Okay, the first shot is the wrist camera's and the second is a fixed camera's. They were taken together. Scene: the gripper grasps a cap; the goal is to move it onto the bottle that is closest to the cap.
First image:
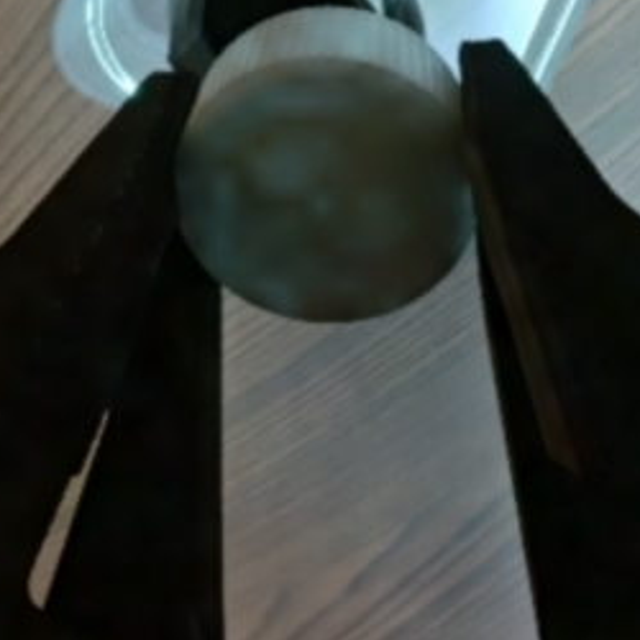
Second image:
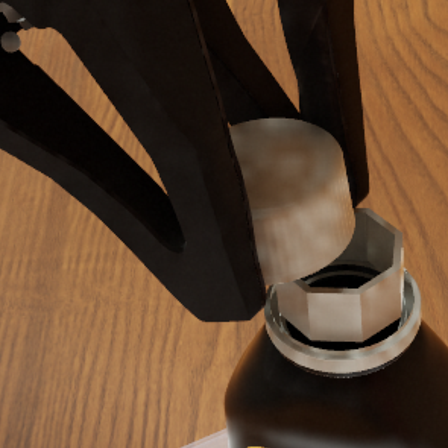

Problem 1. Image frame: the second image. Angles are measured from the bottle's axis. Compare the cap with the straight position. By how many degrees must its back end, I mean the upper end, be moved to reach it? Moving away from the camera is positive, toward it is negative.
-4.0°
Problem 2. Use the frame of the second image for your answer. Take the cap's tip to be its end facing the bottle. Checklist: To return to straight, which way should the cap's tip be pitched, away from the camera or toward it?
The tip should be pitched 4.0° away from the camera.
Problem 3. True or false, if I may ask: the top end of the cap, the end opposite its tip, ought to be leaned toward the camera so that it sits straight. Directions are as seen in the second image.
True
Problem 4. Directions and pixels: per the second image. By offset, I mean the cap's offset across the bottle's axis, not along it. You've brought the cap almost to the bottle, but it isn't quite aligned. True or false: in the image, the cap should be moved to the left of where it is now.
False
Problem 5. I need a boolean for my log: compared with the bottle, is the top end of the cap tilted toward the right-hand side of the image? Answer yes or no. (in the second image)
no
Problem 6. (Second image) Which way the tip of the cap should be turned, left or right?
It should be turned to the left.
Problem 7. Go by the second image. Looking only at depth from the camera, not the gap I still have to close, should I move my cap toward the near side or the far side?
Toward the near side.
